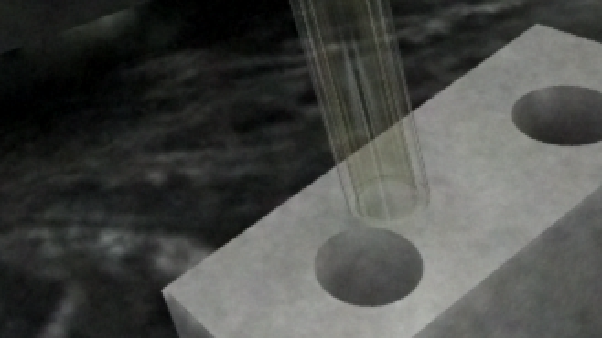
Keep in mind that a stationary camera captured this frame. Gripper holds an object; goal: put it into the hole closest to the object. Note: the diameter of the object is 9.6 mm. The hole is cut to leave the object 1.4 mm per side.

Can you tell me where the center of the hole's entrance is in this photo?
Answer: (367,265)
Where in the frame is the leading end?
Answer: (388,200)
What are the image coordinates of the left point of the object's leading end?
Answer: (347,206)
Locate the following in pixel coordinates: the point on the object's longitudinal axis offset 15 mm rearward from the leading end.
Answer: (363,102)
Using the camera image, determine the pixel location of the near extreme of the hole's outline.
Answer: (371,306)
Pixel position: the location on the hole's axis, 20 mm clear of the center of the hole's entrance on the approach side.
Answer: (349,142)
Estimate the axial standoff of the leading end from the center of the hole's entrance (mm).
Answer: 3.5
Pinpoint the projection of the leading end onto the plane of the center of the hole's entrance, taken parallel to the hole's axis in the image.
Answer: (390,220)
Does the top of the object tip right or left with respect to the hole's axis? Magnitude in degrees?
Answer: 5° left
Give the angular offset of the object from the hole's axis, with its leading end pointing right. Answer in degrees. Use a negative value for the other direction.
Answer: 5
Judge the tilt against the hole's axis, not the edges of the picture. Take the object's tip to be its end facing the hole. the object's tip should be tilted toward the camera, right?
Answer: no
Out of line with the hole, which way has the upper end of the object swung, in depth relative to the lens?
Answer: Away from the lens
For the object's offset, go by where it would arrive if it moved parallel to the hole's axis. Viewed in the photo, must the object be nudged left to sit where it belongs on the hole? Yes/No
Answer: Yes
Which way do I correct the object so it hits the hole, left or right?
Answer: left
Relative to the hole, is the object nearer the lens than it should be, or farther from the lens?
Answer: Farther
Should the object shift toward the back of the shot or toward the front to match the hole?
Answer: Toward the front
